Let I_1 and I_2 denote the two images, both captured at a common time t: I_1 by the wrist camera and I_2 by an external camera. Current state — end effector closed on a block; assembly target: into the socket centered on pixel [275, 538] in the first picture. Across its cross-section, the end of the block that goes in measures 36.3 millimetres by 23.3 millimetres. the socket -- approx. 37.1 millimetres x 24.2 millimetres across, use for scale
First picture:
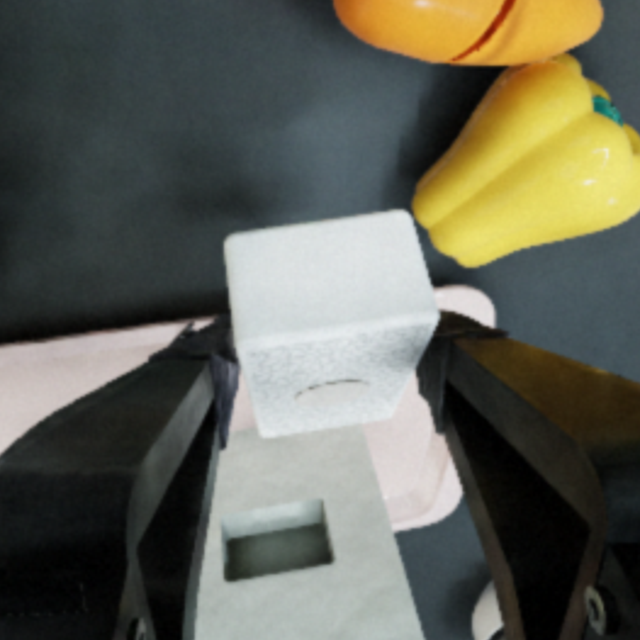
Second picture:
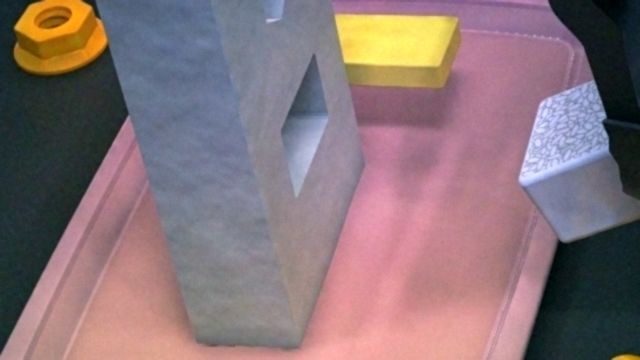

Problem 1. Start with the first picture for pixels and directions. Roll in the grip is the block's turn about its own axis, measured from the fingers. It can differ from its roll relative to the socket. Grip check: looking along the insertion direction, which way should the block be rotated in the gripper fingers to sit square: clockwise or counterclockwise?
Clockwise
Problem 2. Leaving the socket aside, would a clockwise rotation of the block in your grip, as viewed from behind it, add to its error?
No
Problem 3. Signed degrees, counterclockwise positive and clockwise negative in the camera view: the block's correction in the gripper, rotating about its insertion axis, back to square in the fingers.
-6°
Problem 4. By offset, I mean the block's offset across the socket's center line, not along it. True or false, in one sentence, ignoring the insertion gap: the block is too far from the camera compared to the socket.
True, it is too far from the camera.
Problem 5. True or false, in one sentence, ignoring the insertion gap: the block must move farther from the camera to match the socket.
False, it must not move farther from the camera.
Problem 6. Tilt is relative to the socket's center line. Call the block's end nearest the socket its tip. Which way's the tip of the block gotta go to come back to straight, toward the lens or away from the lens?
Toward
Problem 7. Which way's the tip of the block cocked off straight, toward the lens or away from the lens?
Away
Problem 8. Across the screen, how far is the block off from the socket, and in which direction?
18.8 mm to the right
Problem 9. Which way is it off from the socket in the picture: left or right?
Right
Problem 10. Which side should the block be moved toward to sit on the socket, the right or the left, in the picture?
left
